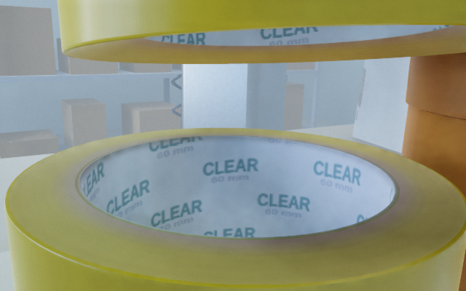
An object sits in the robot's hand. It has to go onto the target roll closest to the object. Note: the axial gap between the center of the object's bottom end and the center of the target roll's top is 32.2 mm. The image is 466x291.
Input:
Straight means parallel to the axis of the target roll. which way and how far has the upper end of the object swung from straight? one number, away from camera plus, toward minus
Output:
+5°
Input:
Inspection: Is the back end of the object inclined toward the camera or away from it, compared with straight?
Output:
The back end is inclined 5° away from the camera.
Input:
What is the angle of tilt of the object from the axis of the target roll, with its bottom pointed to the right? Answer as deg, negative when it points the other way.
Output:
3
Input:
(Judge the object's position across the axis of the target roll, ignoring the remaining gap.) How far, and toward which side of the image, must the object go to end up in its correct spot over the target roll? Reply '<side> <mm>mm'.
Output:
left 14mm
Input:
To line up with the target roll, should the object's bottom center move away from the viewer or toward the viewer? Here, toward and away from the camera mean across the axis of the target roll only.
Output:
toward
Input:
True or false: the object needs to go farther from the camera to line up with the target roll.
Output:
False
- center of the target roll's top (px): (237, 168)
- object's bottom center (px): (290, 54)
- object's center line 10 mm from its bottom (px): (290, 17)
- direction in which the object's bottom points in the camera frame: [0.02, 0.99, 0.15]
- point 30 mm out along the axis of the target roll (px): (240, 62)
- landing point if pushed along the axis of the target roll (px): (284, 163)
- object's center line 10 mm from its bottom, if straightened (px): (292, 17)
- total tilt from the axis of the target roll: 6°
